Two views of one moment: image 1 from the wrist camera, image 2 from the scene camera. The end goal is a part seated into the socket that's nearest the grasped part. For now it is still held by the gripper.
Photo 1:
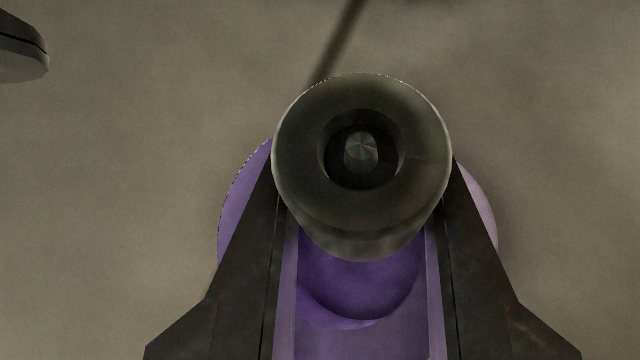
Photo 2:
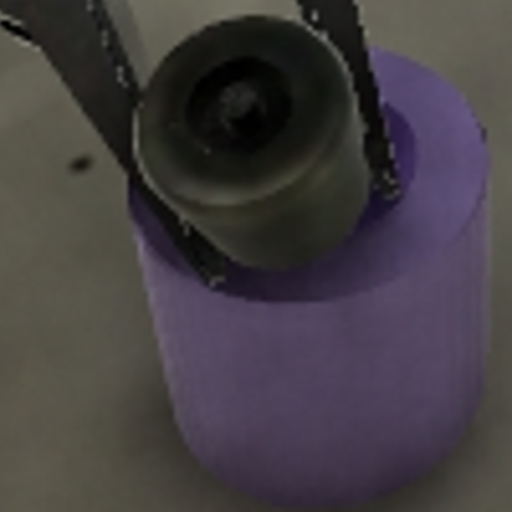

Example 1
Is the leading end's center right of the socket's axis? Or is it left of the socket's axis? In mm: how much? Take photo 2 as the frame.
Left, 2.6 mm

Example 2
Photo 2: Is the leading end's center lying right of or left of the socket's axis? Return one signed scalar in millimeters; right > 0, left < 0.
-2.6

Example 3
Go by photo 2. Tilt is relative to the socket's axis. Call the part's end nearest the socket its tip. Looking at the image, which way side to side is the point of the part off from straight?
Right

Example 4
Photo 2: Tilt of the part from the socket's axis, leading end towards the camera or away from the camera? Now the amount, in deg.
Away, 17.6°

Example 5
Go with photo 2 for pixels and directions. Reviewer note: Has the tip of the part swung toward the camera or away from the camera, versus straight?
The tip has swung 17.6° away from the camera.

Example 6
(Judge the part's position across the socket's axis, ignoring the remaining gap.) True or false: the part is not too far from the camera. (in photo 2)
True

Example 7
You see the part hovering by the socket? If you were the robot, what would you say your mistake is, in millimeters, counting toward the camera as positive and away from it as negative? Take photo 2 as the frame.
+6.9 mm
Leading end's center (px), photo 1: x=361, y=200
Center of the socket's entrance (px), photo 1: x=340, y=246
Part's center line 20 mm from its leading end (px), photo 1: x=360, y=144
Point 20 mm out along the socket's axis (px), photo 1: x=292, y=248
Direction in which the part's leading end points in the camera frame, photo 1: [0.06, 0.33, 0.94]
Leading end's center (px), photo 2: x=288, y=189
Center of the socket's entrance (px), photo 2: x=310, y=158
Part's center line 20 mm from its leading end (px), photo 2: x=235, y=99
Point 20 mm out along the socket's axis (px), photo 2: x=296, y=16
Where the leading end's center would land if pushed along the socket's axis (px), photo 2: x=290, y=210
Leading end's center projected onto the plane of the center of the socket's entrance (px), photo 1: x=366, y=201

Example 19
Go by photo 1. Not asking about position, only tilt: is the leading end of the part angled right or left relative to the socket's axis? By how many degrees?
Left, 13.6°

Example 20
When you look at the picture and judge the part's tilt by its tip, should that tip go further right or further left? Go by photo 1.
The tip should go further right.

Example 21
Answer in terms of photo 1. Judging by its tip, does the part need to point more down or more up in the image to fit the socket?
up

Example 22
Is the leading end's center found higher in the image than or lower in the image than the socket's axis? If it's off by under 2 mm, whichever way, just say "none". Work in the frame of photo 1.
Higher

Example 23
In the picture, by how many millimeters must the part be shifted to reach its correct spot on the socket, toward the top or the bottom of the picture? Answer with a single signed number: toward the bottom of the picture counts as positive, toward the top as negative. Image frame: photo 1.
+6.3 mm

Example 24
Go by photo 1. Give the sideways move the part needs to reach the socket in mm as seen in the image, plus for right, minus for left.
-3.9 mm
